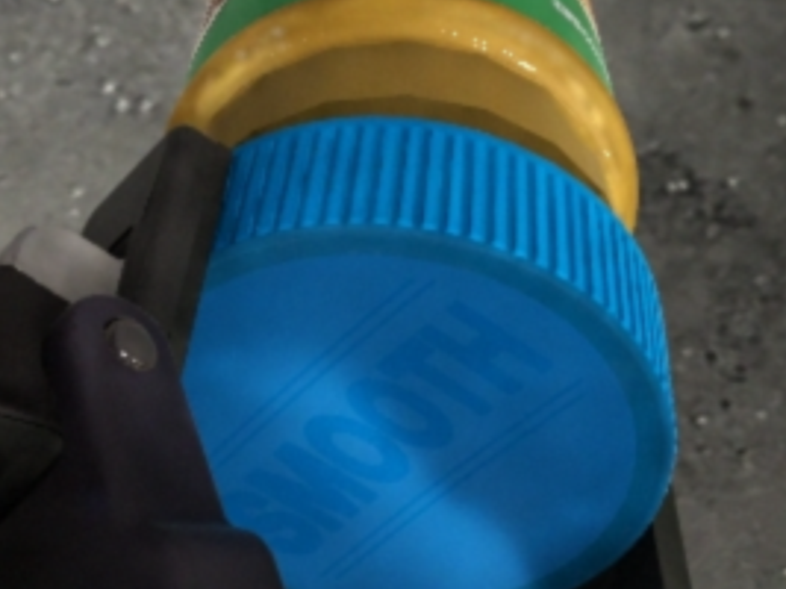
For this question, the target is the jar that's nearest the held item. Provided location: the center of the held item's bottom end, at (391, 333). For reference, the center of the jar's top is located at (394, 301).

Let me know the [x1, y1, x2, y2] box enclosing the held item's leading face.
[129, 115, 659, 508]

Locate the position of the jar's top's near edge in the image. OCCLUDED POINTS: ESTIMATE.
(398, 92)

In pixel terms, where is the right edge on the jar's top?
(635, 305)

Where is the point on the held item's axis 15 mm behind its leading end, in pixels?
(382, 417)

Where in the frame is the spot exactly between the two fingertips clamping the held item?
(391, 309)

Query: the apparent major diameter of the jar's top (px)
475

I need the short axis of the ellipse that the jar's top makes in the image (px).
374

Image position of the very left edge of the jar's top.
(155, 297)

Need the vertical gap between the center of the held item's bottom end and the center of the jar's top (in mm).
7

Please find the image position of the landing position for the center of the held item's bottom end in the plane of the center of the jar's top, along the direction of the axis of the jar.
(392, 299)

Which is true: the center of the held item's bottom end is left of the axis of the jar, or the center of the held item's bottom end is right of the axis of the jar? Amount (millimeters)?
0 mm

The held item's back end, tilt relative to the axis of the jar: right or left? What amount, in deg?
4° left

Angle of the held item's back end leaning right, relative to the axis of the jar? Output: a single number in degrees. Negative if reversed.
-4

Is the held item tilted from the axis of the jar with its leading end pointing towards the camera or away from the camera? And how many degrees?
4° towards

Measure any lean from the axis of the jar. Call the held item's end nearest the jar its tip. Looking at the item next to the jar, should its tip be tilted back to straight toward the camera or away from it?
Its tip should be tilted back away from the camera.
